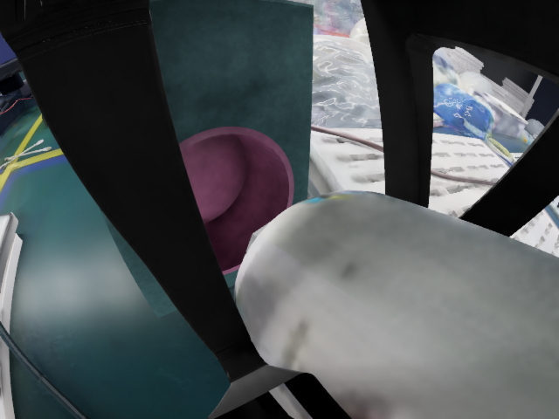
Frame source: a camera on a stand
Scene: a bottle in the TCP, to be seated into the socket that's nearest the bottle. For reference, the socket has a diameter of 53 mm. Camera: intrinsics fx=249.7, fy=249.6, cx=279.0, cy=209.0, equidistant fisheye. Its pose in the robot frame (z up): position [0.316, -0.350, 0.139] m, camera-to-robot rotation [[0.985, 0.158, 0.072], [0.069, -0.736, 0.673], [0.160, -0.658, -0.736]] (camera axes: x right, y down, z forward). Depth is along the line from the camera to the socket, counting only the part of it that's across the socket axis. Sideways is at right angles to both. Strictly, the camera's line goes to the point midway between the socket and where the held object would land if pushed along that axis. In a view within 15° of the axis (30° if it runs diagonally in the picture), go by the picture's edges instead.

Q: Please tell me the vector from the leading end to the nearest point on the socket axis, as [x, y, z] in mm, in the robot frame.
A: [-4.3, -2.5, 2.0]

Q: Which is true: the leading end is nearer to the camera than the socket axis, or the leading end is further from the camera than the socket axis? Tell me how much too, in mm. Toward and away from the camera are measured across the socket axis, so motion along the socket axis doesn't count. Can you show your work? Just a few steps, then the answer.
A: Leading end at (277, 253), socket at (225, 212)
Gap along the axis ≈ 24.1 mm
Pushed straight in, it lands at (238, 213)
Its miss has a component of 9.5 px further from the camera
Scale that way ≈ 2.27 px/mm
Offset = 9.5 / 2.27 = 4.2 mm
Final answer: 4.2 mm further

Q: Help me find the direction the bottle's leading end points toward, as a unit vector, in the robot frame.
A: [-0.55, 0.69, -0.47]

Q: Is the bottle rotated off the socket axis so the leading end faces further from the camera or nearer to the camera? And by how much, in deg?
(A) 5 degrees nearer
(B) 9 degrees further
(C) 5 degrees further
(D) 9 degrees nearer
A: B

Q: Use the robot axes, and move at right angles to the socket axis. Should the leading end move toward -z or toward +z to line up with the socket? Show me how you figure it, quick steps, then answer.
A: Move to the right ≈ -3.3 mm, along [0.62, 0.64, 0.45]
Move further from the camera ≈ -4.2 mm, along [0.53, 0.07, -0.84]
z: -3.3 × 0.45 + -4.2 × -0.84 = 2.0 mm
Final answer: +z
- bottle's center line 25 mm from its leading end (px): (343, 300)
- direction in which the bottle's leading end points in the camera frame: [-0.57, -0.28, 0.77]
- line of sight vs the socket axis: 38 degrees
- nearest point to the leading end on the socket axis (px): (261, 254)
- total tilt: 11 degrees
